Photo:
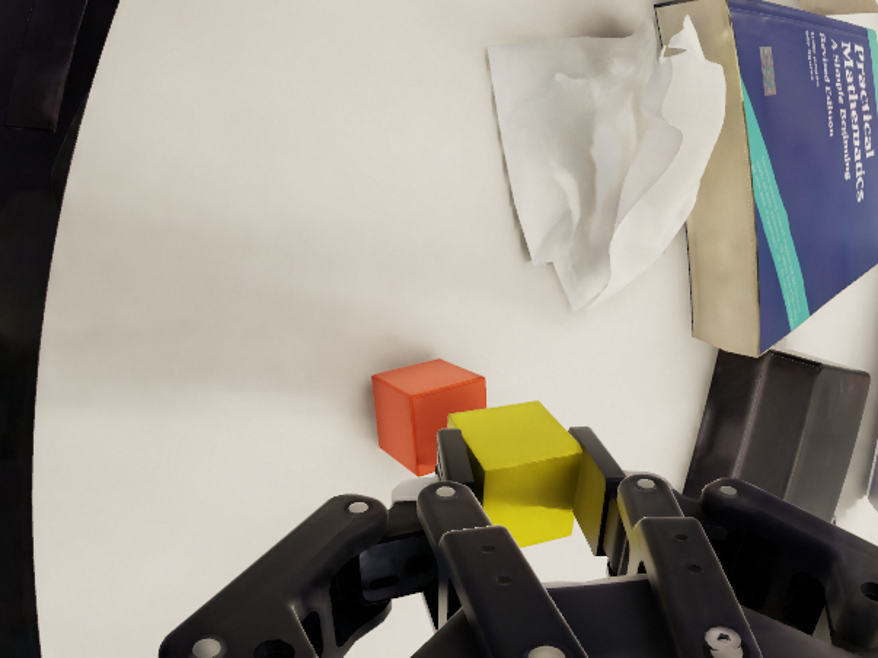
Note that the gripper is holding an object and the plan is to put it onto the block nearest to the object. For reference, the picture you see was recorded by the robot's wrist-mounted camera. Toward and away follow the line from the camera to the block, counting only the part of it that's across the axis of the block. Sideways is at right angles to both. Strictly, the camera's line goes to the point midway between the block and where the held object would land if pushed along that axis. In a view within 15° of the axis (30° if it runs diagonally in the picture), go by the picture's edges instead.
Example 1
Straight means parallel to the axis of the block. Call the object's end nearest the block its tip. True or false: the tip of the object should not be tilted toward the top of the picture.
True
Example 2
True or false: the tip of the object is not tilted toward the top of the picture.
False
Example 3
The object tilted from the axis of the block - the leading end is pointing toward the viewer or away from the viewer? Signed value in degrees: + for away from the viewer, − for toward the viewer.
6
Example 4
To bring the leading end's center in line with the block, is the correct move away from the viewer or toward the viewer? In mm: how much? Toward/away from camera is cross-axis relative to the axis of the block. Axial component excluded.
0.2 mm toward
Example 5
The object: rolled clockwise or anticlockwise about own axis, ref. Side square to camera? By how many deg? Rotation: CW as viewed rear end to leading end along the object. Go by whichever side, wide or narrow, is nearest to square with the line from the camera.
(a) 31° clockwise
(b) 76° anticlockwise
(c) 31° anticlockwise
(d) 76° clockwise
a
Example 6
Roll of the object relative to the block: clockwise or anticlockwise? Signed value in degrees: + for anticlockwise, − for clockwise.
0
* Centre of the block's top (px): [453, 427]
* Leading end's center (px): [491, 449]
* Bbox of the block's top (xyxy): [411, 376, 490, 479]
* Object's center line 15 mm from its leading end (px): [510, 476]
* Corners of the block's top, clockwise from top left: [411, 397], [487, 376], [490, 454], [418, 479]
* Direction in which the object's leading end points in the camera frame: [-0.29, -0.43, 0.86]
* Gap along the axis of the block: 21.3 mm
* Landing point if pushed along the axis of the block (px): [453, 427]
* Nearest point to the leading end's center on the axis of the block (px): [491, 448]
